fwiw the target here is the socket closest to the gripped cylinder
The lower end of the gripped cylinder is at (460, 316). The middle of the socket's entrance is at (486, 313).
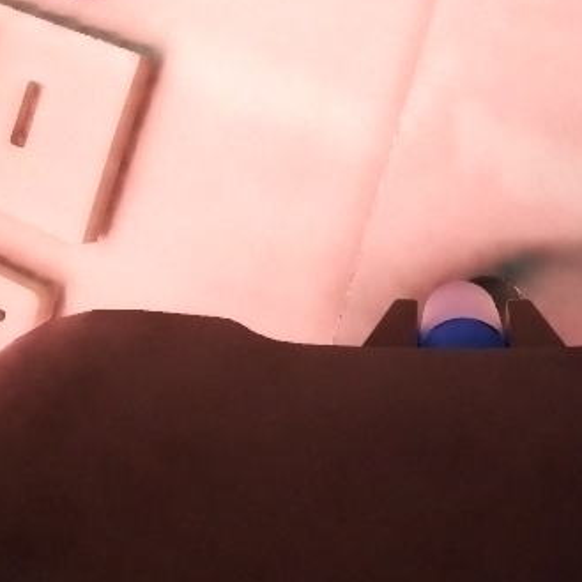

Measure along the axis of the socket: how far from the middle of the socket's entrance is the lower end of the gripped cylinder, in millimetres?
Hard to tell when looking along the axis: roughly 0 to 11 mm. A side view would help.
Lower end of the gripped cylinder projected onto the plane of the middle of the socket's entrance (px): (460, 315)
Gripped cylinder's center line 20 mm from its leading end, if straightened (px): (462, 331)

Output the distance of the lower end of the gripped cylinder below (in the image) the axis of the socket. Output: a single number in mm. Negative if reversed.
0.2
